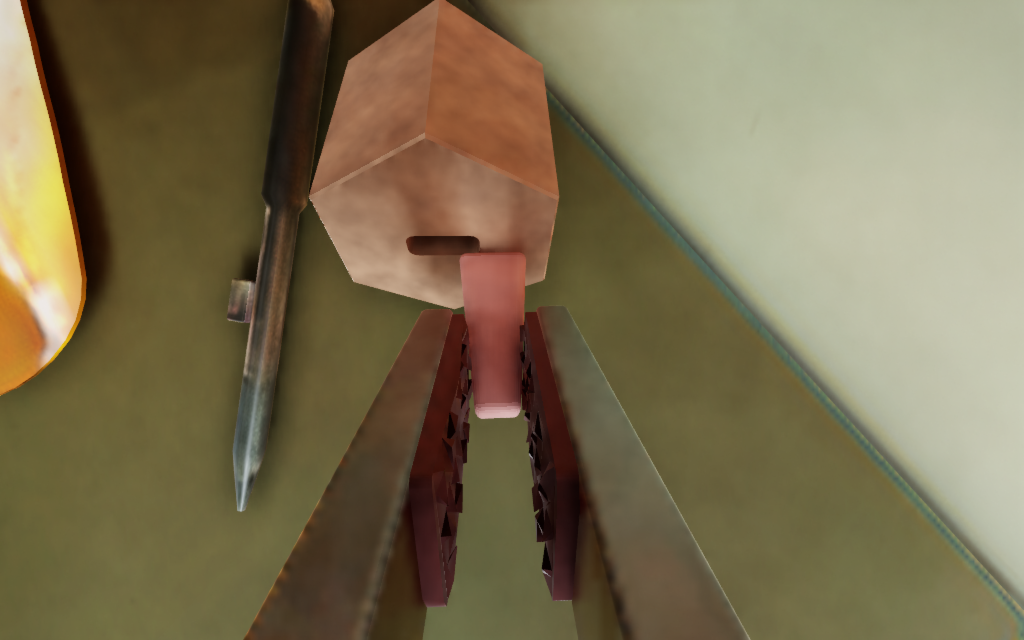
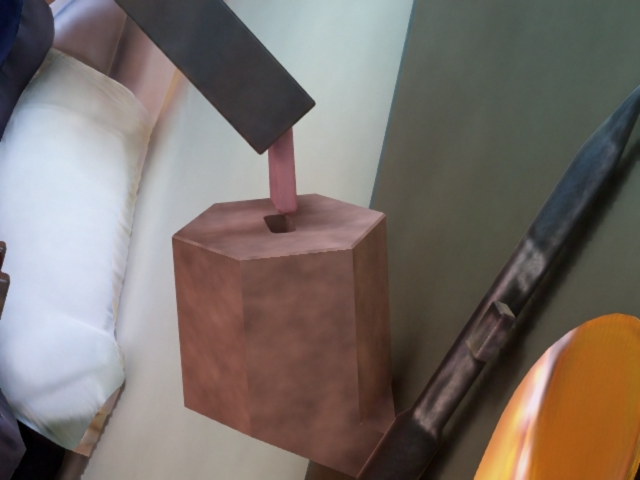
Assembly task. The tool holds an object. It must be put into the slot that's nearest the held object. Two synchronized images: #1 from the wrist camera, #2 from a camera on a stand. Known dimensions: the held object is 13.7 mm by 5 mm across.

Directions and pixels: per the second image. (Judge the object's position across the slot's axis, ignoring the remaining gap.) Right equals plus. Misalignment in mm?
1 mm

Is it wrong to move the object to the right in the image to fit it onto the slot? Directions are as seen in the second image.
Yes

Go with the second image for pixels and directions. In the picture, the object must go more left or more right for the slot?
More left

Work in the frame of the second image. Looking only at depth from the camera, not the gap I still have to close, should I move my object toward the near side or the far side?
Toward the near side.

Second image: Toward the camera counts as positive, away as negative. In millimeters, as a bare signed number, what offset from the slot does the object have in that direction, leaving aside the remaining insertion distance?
-10
